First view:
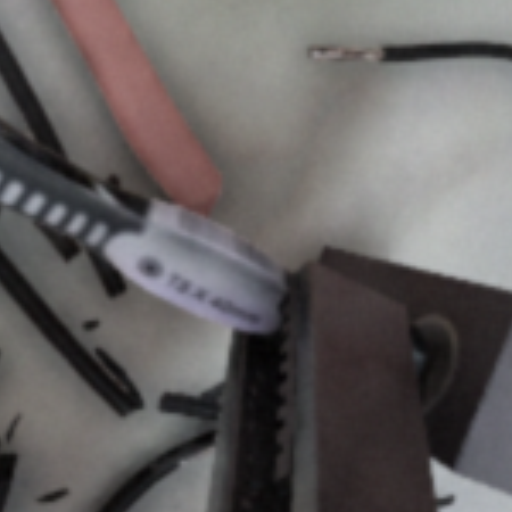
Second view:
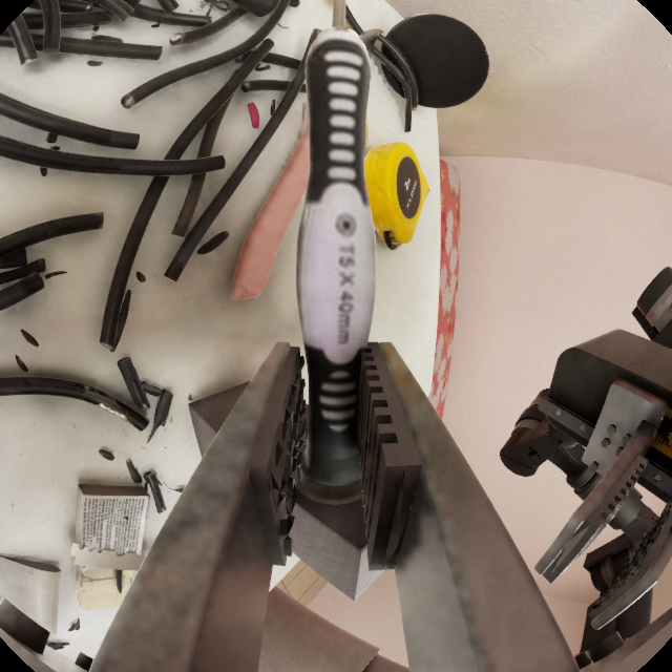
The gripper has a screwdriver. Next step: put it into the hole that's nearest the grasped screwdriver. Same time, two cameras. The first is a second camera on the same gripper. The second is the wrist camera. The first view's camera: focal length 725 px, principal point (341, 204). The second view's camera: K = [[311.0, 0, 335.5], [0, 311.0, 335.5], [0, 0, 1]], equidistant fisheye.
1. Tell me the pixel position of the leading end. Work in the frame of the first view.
(400, 366)
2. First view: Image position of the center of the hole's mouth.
(419, 365)
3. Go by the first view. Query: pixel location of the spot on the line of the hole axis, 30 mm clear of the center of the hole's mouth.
(304, 311)
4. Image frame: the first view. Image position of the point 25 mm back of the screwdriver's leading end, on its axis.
(302, 318)
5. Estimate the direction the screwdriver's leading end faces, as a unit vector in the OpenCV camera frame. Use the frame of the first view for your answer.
[0.78, 0.46, 0.42]
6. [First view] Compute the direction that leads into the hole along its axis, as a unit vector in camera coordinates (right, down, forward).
[0.78, 0.44, 0.44]
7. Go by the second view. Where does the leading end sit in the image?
(334, 465)
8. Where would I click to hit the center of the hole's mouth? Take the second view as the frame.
(334, 473)
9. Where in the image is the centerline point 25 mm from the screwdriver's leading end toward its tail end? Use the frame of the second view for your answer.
(335, 378)
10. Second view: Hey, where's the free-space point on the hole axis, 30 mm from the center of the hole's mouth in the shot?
(335, 376)
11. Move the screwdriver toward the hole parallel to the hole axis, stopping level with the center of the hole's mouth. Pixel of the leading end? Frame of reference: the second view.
(334, 479)
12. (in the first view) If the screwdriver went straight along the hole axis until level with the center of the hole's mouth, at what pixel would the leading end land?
(419, 375)
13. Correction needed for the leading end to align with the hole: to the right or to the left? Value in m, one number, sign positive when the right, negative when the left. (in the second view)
+0.0001
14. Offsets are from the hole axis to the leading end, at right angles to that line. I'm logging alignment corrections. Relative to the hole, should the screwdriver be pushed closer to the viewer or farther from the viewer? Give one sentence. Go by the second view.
It should be pushed farther from the viewer.
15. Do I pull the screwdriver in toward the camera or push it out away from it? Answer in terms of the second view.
Push it out away from the camera, 2.4 mm.
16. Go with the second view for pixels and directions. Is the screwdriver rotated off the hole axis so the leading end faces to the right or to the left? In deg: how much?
0.0 degrees
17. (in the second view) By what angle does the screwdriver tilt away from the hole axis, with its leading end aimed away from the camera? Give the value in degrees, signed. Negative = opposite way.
-1.5
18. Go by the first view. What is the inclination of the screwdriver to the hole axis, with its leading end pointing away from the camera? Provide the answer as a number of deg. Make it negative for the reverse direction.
-1.0
